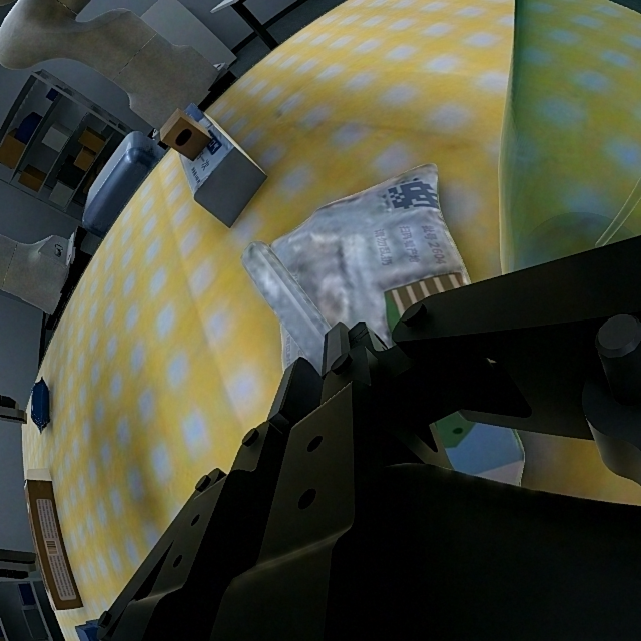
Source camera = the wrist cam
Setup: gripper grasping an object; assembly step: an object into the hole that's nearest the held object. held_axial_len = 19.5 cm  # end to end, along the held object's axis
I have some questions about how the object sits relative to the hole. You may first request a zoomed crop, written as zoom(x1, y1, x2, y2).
zoom(70, 100, 400, 430)
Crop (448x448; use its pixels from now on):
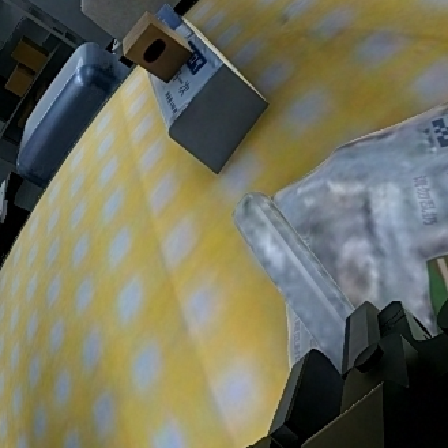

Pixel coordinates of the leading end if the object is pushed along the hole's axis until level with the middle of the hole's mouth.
[170, 44]

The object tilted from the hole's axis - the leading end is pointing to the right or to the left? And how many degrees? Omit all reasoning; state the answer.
Left, 7.0 degrees

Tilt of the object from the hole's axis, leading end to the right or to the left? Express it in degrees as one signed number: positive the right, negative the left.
-7.0

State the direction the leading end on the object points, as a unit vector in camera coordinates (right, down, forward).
[-0.55, -0.77, 0.31]

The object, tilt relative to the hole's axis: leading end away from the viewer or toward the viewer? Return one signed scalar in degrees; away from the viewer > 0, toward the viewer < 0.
-12.3

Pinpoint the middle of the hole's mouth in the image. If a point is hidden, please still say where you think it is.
[154, 51]

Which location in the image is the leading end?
[243, 198]
